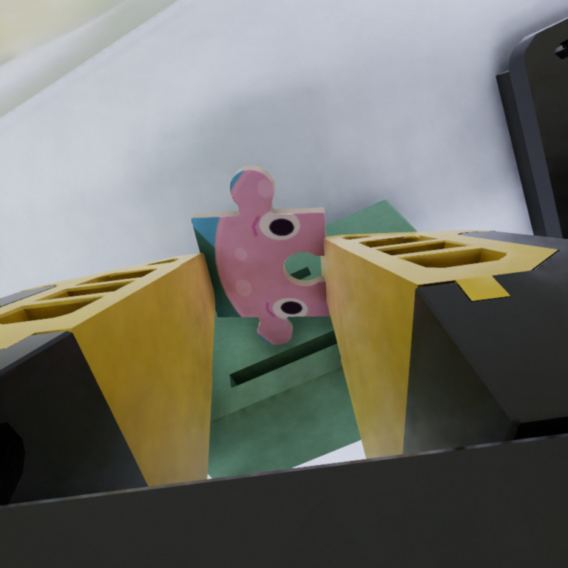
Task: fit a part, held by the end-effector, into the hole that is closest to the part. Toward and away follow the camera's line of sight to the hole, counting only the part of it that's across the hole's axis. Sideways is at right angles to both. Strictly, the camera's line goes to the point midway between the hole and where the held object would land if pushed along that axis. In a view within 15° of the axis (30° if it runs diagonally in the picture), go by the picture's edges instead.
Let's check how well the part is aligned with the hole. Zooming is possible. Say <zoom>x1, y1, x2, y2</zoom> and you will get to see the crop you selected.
<zoom>70, 100, 420, 450</zoom>
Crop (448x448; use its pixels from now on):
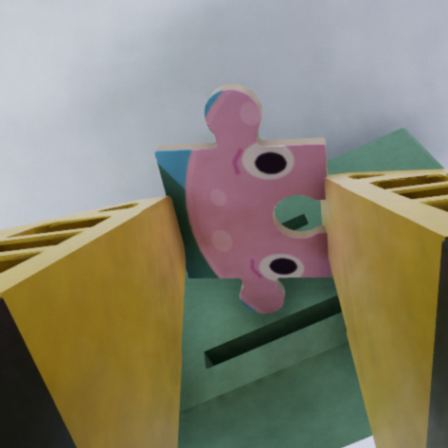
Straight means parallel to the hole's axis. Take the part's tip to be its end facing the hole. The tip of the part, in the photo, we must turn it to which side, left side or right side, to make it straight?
right
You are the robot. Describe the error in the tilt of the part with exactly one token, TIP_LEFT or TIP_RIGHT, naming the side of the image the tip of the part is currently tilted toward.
TIP_LEFT
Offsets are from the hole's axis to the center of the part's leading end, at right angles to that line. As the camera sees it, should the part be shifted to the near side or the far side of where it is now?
the near side
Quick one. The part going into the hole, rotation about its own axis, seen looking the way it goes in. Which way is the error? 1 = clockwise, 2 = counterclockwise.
1
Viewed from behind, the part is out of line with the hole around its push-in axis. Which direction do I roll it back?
Counterclockwise
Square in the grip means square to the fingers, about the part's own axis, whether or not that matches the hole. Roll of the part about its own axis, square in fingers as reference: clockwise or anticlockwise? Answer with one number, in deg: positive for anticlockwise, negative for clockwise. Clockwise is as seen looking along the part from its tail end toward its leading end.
-10.3
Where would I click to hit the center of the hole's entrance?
(273, 331)
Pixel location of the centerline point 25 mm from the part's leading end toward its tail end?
(249, 217)
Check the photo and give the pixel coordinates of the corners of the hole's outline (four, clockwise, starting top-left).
(203, 351), (340, 293), (347, 309), (205, 369)
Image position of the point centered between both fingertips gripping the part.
(250, 216)
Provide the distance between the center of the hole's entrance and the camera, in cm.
11.6 cm
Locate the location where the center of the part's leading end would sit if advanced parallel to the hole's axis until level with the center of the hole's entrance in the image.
(268, 317)
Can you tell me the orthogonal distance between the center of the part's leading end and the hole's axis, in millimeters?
4.4
